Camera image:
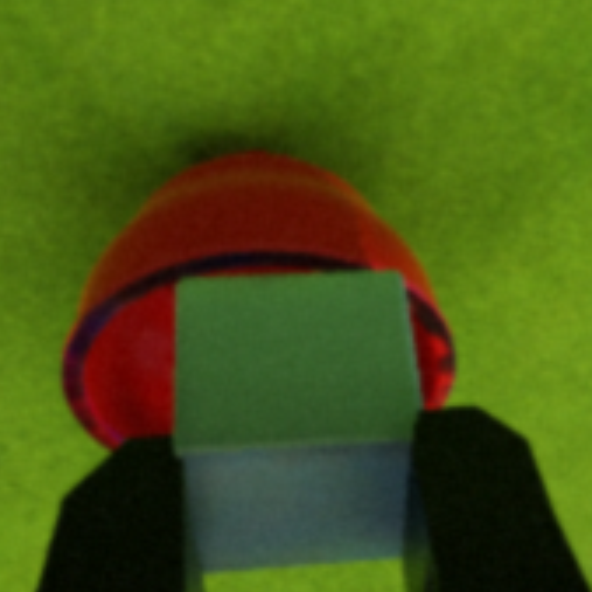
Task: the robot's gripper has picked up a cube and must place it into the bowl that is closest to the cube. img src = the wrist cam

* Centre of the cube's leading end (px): (293, 340)
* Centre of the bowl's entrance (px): (265, 386)
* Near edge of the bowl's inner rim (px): (256, 268)
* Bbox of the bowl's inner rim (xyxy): [83, 269, 437, 480]
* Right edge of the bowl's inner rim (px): (437, 377)
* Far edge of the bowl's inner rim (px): (272, 480)
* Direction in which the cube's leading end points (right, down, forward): [-0.15, -0.78, 0.60]
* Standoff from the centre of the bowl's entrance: 1 mm
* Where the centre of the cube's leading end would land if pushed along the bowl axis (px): (293, 333)
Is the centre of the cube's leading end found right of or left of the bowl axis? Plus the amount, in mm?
4 mm right
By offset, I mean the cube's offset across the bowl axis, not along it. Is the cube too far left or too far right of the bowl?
right
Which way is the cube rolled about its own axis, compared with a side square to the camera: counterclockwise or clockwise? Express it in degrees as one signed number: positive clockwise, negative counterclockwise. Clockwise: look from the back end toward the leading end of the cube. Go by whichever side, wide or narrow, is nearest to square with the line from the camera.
1
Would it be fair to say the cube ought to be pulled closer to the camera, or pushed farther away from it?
pushed
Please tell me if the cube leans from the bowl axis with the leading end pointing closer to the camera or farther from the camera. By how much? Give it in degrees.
2° farther
